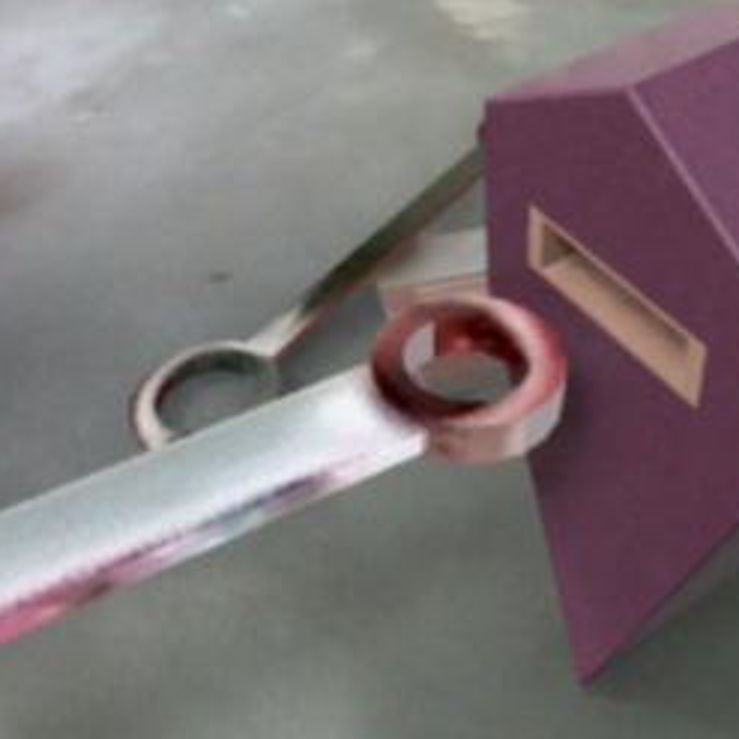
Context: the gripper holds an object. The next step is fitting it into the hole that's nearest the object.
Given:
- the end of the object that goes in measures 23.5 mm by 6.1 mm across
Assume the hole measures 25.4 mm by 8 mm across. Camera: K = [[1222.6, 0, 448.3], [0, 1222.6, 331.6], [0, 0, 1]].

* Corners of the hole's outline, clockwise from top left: (542,219), (688,339), (681,390), (541,269)
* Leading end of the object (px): (545,341)

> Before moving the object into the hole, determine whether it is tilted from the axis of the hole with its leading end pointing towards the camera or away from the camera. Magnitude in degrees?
Away, 3 degrees
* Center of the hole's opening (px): (609,301)
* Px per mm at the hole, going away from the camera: 4.4
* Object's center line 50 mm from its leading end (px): (171,503)

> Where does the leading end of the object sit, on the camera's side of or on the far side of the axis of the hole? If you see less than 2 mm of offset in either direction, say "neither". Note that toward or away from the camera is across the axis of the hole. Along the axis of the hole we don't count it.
Far side

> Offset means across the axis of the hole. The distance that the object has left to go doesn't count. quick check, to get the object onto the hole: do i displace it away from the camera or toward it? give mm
toward the camera, 14.0 mm
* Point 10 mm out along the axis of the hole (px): (540,338)
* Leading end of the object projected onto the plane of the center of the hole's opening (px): (562,333)

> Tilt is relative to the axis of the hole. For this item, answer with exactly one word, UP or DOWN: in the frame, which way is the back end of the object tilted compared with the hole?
UP

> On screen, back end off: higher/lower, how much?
Higher, 4°

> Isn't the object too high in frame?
No

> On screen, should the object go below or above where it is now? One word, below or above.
above
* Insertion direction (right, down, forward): [0.82, -0.41, 0.39]
